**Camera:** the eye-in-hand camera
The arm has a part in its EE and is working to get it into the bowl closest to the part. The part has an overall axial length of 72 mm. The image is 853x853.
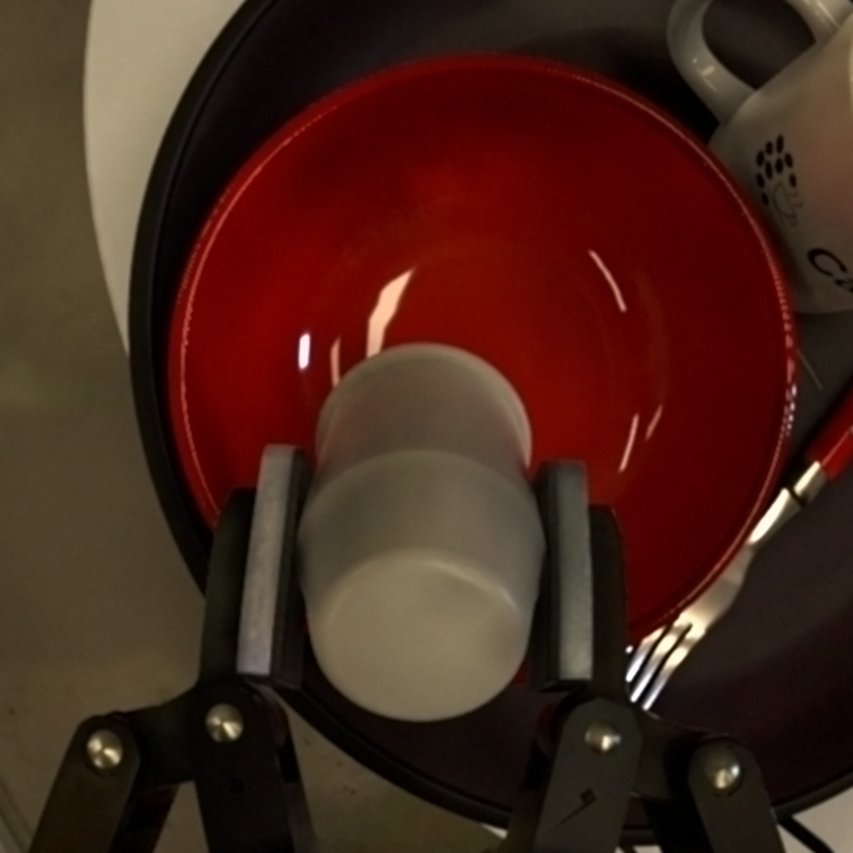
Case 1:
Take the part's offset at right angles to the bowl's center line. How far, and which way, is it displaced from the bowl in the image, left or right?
18 mm left

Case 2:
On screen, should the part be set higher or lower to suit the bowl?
higher

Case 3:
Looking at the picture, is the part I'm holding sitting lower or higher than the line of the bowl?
lower

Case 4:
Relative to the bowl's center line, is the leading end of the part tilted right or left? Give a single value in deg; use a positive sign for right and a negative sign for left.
0.9

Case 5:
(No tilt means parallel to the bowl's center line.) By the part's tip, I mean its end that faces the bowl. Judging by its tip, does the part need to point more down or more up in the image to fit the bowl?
down

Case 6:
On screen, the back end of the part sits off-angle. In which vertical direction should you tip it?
Up

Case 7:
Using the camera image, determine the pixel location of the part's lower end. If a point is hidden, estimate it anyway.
(423, 445)

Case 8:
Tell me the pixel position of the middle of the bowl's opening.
(498, 365)

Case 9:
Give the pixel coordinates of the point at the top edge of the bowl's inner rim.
(498, 68)

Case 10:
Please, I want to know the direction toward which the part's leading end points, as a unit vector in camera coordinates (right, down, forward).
[-0.07, -0.41, 0.91]

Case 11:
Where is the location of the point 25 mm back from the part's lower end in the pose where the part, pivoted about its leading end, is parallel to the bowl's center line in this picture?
(423, 455)

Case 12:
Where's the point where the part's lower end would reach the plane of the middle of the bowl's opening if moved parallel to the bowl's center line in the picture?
(423, 440)

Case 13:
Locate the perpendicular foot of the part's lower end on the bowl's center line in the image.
(506, 363)

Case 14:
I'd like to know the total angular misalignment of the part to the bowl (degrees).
17.2
